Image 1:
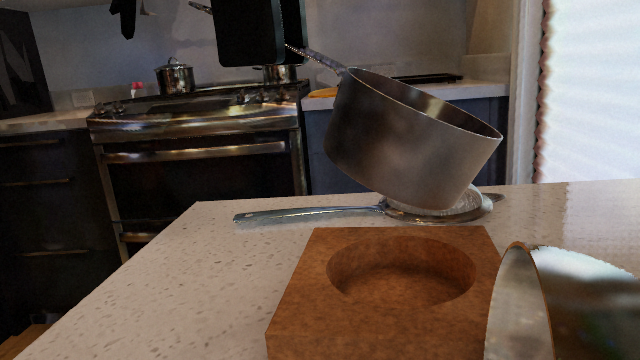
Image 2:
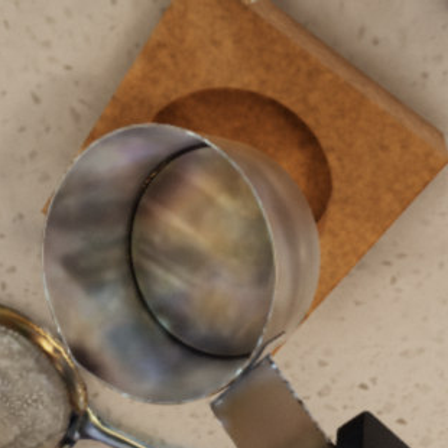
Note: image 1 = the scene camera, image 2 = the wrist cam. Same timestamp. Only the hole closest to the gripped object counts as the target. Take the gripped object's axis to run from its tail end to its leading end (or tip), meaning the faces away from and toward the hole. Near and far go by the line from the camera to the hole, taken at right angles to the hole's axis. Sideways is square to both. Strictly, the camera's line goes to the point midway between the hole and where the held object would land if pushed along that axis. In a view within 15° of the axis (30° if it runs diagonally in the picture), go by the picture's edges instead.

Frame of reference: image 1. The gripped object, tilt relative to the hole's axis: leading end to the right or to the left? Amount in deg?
left, 27 degrees

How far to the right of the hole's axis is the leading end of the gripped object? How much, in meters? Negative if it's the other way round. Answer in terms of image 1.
-0.0025

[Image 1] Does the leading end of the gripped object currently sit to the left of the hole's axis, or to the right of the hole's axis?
left

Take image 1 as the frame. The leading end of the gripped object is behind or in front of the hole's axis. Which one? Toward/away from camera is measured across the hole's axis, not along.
in front

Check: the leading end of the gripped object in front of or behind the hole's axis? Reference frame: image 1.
in front

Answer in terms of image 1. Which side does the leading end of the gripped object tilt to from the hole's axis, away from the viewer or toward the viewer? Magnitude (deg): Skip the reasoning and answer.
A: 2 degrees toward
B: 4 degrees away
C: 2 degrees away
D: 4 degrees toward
B

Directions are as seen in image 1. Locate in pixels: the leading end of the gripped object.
(387, 171)

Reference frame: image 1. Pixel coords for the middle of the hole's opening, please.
(398, 265)

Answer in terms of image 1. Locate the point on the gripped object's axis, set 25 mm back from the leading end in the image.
(419, 107)

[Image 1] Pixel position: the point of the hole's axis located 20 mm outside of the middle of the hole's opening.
(396, 217)

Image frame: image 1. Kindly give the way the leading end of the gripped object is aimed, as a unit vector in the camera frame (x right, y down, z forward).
[-0.36, 0.85, 0.38]

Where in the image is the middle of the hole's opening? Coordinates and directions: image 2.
(230, 190)

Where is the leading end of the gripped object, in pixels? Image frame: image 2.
(218, 252)

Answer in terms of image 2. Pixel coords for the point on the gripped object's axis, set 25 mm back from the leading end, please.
(156, 265)

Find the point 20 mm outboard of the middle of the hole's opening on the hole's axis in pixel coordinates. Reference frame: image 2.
(217, 220)

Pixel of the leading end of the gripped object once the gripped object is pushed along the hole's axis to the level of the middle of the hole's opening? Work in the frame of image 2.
(243, 187)

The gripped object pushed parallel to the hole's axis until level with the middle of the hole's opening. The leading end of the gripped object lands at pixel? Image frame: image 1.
(391, 269)

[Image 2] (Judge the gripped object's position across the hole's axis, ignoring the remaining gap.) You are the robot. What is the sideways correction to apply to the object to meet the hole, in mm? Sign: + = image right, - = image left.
-3.1 mm

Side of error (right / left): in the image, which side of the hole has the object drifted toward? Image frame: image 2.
Right
